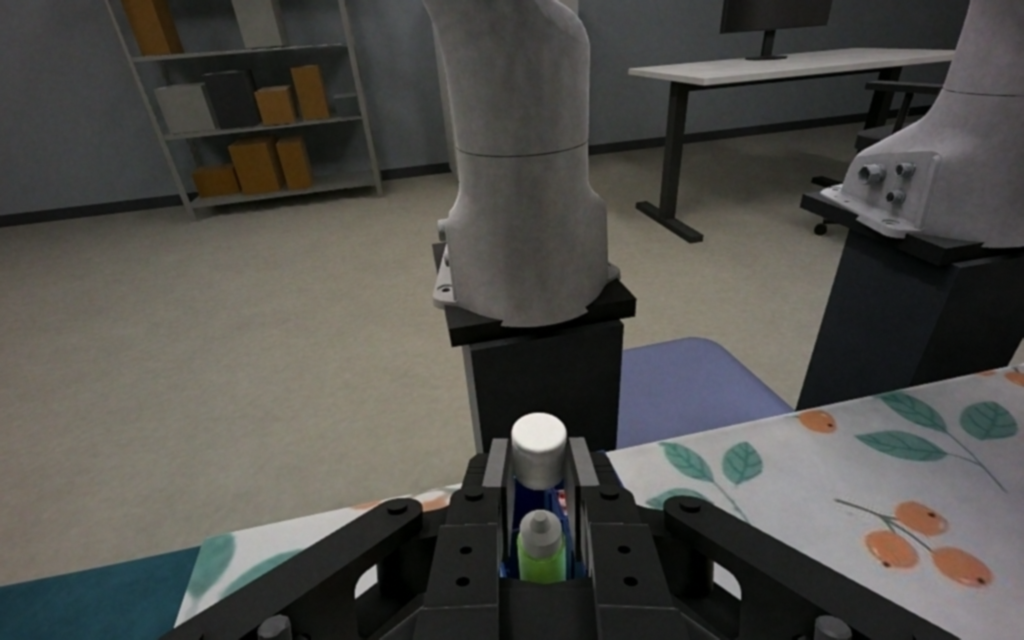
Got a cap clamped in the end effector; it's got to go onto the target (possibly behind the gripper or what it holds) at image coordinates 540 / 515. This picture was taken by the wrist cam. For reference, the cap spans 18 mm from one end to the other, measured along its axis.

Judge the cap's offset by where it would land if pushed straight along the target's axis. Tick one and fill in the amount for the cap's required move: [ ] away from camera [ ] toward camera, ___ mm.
Toward camera, 3.6 mm
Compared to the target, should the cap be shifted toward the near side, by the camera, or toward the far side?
Toward the near side, 3.6 mm.
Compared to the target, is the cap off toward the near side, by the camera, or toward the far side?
Toward the far side, 3.6 mm.
